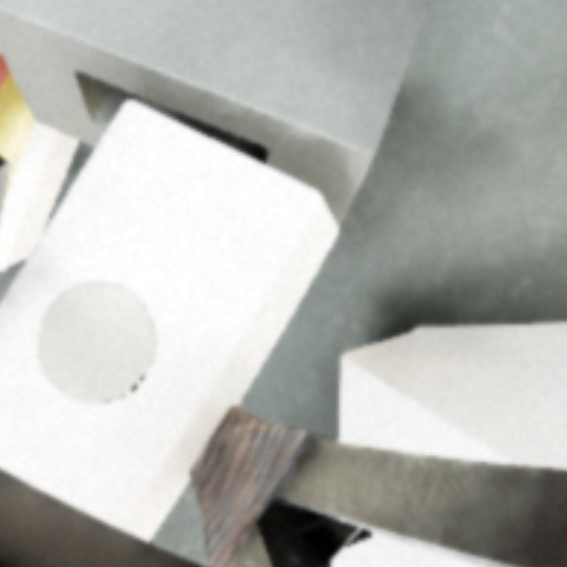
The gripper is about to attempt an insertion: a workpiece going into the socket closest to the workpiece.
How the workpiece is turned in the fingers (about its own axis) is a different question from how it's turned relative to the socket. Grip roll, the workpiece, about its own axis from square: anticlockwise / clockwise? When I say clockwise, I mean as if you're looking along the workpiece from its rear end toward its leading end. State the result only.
Anticlockwise

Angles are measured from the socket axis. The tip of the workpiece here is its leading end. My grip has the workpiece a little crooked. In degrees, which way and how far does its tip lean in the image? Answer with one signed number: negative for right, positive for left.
-4°

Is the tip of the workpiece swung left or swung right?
It's swung right.

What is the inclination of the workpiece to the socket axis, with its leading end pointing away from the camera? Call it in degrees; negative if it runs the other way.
-11

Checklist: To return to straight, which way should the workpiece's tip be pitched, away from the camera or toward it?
The tip should be pitched 11° away from the camera.

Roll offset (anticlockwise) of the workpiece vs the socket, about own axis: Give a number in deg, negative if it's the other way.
13

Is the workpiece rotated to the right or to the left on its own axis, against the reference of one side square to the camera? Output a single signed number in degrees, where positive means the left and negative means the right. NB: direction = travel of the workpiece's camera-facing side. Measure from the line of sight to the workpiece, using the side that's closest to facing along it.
22

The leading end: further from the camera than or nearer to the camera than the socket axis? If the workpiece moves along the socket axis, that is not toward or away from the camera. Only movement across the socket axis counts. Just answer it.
Nearer

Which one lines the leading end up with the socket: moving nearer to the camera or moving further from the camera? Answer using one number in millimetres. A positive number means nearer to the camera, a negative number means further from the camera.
-17.4
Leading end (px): (236, 162)
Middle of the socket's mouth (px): (171, 134)
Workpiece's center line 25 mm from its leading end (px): (157, 295)
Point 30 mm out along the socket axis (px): (97, 276)
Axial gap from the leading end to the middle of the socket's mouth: 5.7 mm
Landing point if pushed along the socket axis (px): (250, 133)
